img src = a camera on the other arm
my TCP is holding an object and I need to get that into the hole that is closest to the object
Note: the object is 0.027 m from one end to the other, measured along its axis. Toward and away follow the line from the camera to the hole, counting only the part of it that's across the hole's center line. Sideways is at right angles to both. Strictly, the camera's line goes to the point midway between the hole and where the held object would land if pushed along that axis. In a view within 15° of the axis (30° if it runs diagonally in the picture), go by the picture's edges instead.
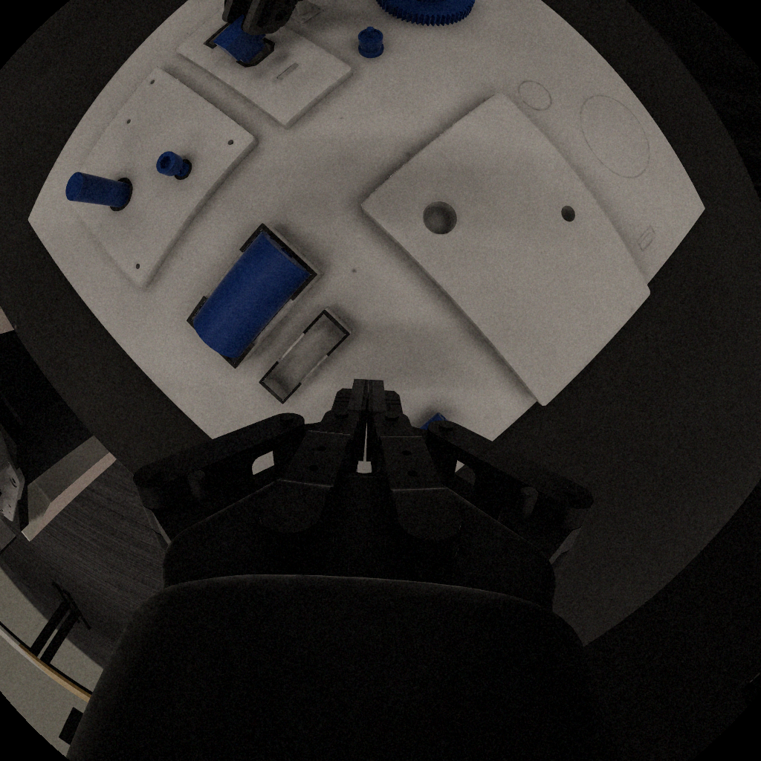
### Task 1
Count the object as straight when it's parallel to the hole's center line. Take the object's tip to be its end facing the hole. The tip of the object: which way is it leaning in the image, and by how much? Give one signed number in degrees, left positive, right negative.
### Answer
-6.5°
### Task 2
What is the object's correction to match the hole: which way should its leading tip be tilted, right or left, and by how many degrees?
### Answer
Left, 6.5 degrees
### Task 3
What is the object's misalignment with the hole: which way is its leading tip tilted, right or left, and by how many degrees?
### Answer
Right, 6.5 degrees
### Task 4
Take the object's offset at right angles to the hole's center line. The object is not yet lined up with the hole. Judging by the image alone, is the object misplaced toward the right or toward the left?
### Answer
Toward the left
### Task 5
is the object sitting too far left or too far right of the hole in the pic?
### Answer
too far left
